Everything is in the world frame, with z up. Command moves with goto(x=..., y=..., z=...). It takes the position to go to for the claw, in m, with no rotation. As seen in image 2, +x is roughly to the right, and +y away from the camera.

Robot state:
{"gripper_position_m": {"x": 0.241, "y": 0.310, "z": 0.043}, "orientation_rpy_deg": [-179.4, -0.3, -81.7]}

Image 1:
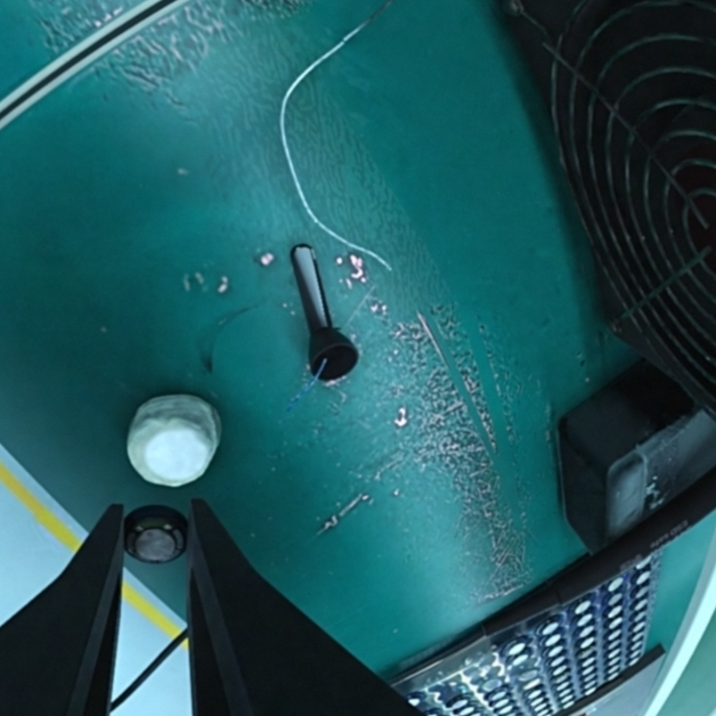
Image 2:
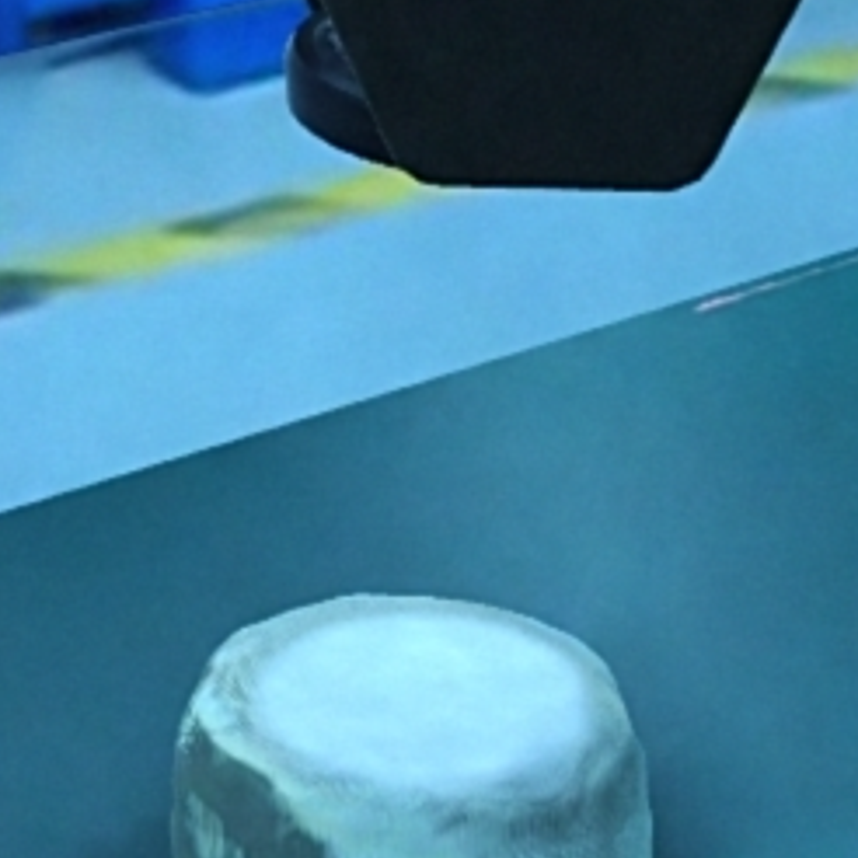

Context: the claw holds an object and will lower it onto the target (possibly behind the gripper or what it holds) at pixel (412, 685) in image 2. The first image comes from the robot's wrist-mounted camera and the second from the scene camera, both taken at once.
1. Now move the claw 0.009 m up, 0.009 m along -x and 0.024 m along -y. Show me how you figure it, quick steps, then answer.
Now at {"x": 0.241, "y": 0.310, "z": 0.043}
Move by {"x": -0.009, "y": -0.024, "z": 0.009}
x: 0.241 - 0.009 = 0.232
y: 0.310 - 0.024 = 0.286
z: 0.043 + 0.009 = 0.052
Final answer: goto(x=0.232, y=0.286, z=0.052)
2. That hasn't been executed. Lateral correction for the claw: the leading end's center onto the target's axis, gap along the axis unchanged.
goto(x=0.240, y=0.305, z=0.043)
